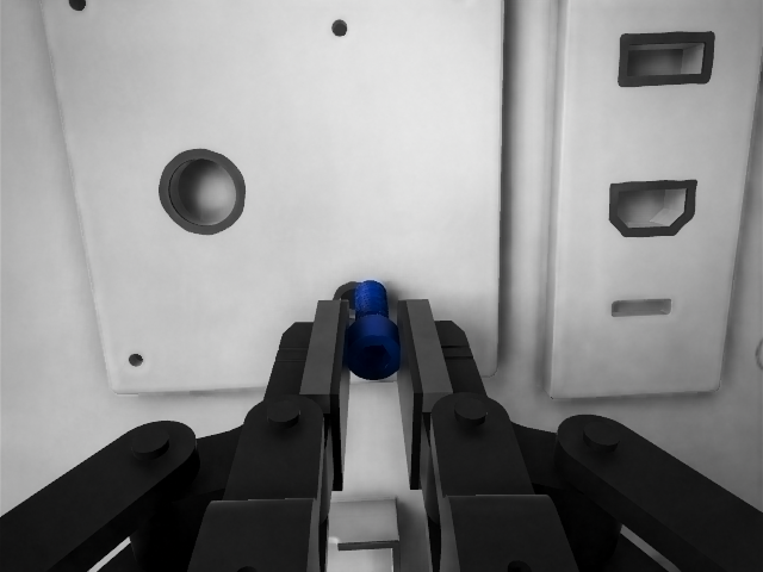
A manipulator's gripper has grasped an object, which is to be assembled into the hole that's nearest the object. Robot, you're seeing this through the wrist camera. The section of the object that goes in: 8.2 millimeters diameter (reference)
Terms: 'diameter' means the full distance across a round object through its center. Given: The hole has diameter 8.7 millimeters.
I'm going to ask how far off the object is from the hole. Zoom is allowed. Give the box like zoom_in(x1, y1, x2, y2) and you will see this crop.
zoom_in(300, 230, 440, 370)
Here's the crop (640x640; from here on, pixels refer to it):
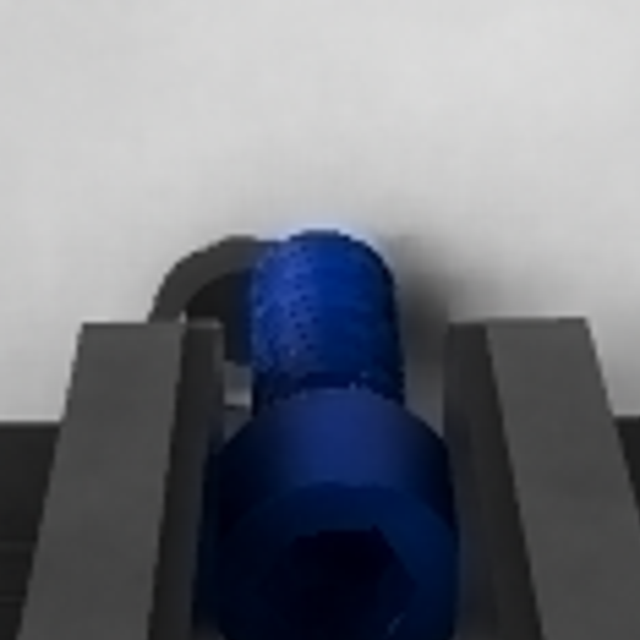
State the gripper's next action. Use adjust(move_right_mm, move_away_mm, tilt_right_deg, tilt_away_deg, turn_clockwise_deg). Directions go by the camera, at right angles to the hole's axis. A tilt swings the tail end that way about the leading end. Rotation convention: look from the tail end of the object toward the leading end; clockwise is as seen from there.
adjust(-4.2, 4.5, -1, -16, 0)
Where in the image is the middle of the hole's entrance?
[250, 341]
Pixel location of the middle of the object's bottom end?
[322, 288]
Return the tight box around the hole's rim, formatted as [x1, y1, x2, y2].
[176, 271, 322, 411]
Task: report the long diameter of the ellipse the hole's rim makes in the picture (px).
148 px
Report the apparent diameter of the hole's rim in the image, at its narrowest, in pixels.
140 px
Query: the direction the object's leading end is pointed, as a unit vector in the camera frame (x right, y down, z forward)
[-0.04, -0.51, 0.86]
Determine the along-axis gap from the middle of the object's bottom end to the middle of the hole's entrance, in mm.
4.2 mm
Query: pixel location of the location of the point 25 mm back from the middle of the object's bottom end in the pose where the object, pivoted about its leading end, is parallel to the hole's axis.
[327, 427]
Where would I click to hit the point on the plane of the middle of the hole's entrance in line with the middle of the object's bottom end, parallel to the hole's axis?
[322, 269]
